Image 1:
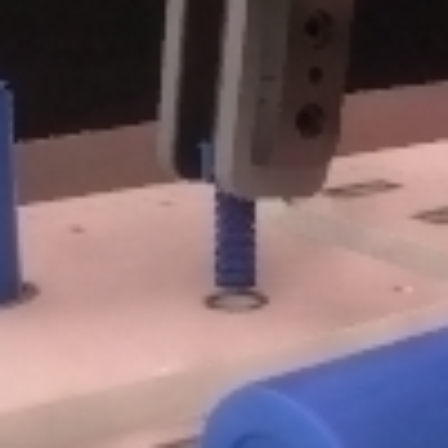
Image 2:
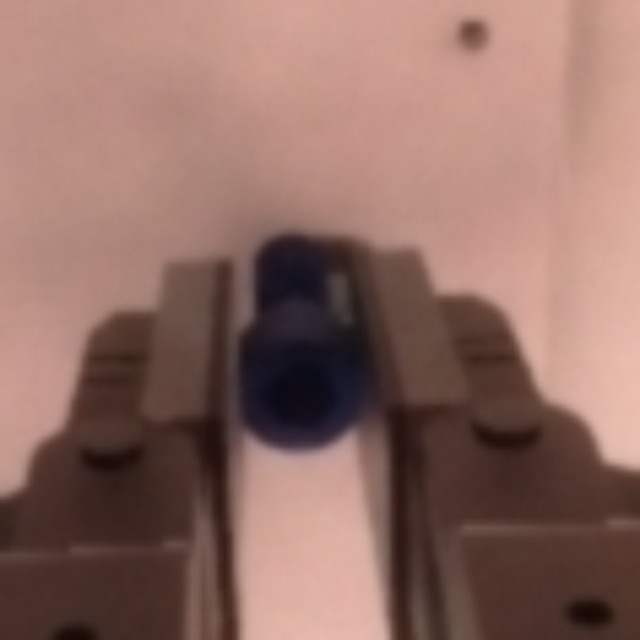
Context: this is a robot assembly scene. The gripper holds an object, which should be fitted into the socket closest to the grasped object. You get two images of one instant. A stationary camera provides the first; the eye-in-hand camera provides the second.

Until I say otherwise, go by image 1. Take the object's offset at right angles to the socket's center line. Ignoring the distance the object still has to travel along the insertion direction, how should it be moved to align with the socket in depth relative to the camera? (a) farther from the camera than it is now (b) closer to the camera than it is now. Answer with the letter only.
b
